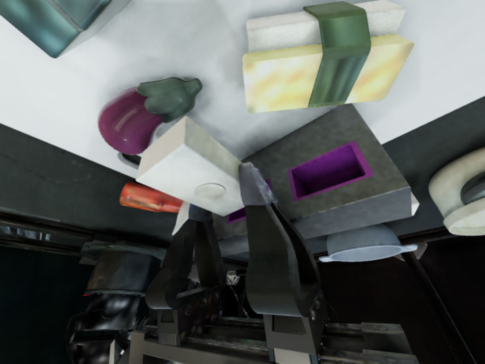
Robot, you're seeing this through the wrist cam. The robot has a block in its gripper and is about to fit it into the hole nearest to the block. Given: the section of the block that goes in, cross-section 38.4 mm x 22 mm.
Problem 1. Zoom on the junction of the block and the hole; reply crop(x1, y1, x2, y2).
crop(140, 100, 330, 290)
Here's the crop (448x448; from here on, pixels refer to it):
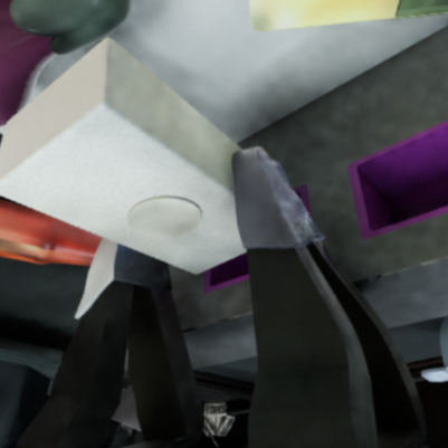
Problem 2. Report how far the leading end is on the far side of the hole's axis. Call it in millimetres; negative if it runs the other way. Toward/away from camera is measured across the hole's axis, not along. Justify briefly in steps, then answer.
Leading end at [236, 227], hole at [253, 239]
Gap along the axis ≈ 11.6 mm
Pushed straight in, it lands at [256, 240]
Its miss has a component of 3.0 px towards the camera
Scale that way ≈ 1.93 px/mm
Offset = 3.0 / 1.93 = 1.6 mm
Final answer: -1.6
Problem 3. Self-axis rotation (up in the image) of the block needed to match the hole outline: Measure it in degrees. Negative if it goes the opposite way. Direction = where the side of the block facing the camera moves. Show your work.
Across its leading end, its midline runs from [193, 248] to [284, 204]
Matched to the hole, that would run from [193, 243] to [285, 209]
So it's rolled about 6° up in the image
Final answer: -6
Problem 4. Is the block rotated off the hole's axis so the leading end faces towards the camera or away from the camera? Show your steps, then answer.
Leading end at [236, 227]
50 mm back along its center line: [123, 160]
If it were straight, that would be at [117, 150]
The difference has a component of 9.0 px towards the camera
At about 1.51 px/mm, that's 9.0 / 1.51 = 6.0 mm
Its rear end leans asin(6.0 / 50) = 7° that way, so its leading end points away from the camera
Final answer: away
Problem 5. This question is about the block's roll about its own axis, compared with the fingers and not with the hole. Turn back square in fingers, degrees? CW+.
+6°
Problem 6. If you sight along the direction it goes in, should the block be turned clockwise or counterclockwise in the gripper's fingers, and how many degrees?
Clockwise, 6 degrees
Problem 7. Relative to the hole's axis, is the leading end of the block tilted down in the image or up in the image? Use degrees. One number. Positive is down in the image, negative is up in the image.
-1
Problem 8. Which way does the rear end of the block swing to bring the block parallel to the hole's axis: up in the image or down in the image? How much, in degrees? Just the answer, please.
1° up
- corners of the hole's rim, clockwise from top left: [212, 228], [299, 190], [306, 254], [209, 287]
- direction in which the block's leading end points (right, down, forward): [0.57, 0.40, 0.72]
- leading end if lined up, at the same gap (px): [233, 226]
